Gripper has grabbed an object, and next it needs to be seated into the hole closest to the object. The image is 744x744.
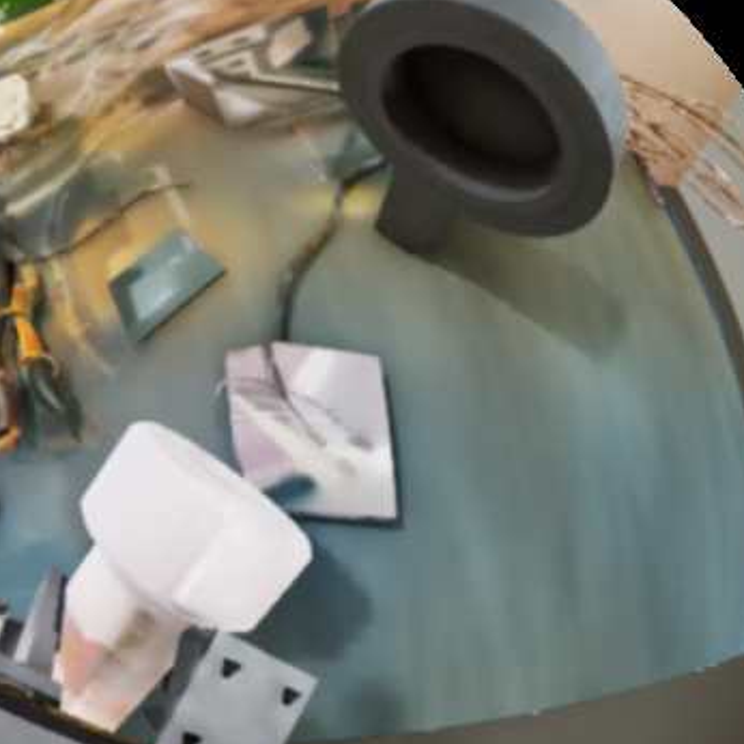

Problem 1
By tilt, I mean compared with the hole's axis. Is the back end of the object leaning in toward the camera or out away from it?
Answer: away
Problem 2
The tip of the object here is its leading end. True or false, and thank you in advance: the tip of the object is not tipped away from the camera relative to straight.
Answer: True
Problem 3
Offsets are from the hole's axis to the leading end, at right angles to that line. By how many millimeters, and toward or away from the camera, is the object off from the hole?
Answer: 16 mm away from the camera.
